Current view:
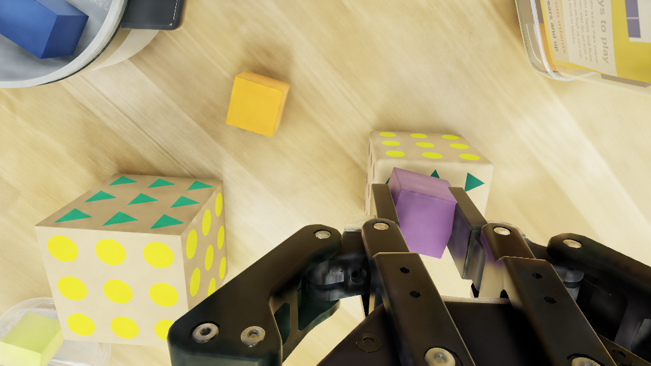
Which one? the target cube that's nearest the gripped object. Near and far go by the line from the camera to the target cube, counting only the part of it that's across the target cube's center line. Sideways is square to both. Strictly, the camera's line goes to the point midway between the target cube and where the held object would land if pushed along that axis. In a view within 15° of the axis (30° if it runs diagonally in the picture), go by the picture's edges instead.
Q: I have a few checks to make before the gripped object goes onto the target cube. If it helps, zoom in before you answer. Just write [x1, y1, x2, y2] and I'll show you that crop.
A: [330, 40, 610, 320]
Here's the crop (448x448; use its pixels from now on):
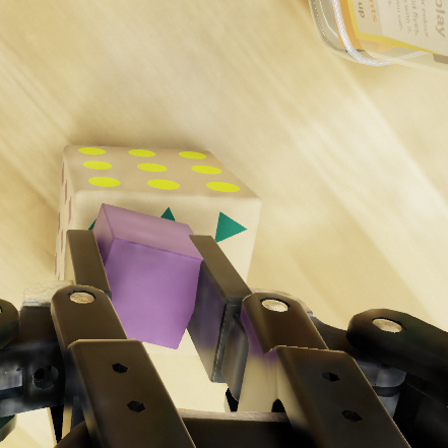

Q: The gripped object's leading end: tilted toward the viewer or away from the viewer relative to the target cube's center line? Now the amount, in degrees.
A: 0.5° away

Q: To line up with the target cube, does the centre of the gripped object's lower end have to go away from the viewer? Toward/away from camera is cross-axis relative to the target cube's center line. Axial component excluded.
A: yes

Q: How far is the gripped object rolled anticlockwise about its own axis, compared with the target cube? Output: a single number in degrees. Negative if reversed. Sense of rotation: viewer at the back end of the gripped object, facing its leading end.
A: -12.2

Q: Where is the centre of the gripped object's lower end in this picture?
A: (130, 254)

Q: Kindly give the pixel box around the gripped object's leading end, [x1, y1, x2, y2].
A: [74, 202, 189, 302]

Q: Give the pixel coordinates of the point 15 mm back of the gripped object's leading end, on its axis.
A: (139, 277)

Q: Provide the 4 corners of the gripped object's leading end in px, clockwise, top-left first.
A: (101, 202), (189, 224), (157, 302), (74, 282)

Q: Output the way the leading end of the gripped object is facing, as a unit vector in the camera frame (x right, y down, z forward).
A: [0.05, -0.37, 0.93]

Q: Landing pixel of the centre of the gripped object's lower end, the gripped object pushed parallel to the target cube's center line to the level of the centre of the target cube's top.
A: (126, 243)

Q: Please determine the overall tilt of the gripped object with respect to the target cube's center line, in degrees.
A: 0.6
